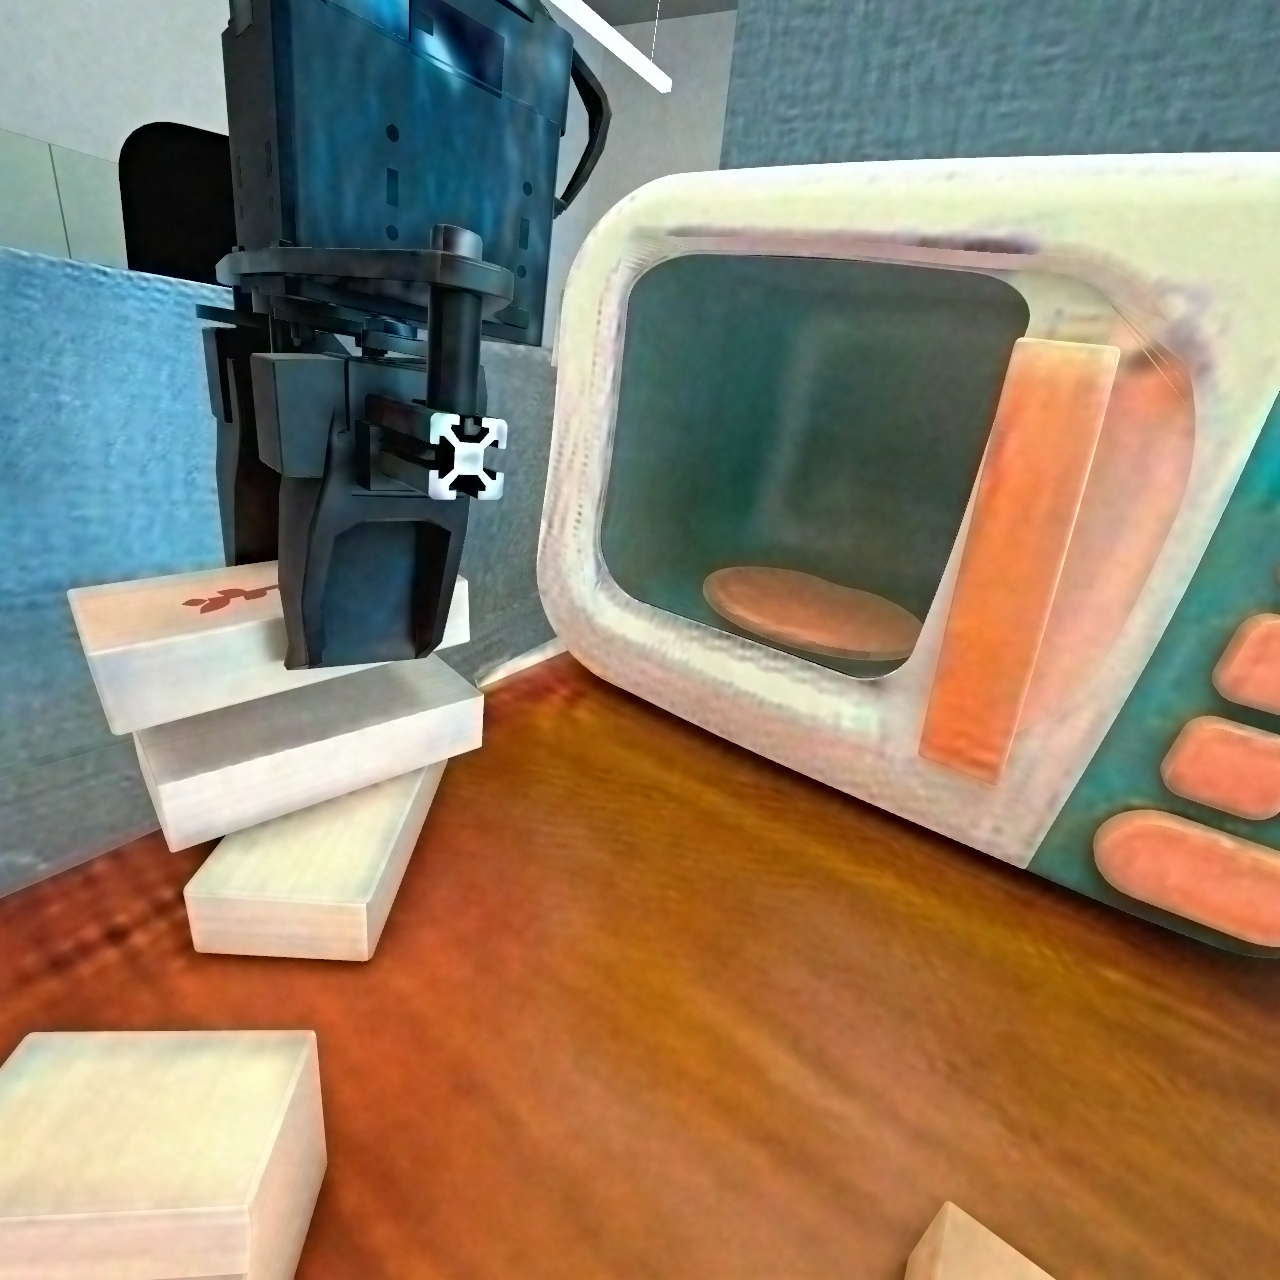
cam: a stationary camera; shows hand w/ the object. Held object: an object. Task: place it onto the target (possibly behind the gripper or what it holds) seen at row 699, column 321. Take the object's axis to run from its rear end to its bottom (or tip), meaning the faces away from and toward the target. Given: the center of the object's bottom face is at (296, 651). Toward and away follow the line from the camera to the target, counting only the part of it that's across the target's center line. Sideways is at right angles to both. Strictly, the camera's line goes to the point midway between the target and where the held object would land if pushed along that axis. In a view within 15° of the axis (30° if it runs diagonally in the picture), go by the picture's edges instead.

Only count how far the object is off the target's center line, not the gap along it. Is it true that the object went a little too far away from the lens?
No
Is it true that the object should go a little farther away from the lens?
Yes
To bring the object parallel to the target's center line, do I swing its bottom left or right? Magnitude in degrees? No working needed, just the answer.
Left, 4°
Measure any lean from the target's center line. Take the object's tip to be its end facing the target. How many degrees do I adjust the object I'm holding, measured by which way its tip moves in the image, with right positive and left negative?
-4°
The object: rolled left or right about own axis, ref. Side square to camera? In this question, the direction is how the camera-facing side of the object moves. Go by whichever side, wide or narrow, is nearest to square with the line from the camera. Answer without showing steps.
Right
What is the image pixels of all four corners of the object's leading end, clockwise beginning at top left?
(89, 662), (410, 597), (471, 642), (113, 738)
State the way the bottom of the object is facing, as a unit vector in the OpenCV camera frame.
[-0.09, 0.90, 0.43]
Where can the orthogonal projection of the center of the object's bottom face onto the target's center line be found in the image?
(318, 647)
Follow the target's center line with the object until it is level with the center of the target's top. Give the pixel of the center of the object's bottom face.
(300, 703)
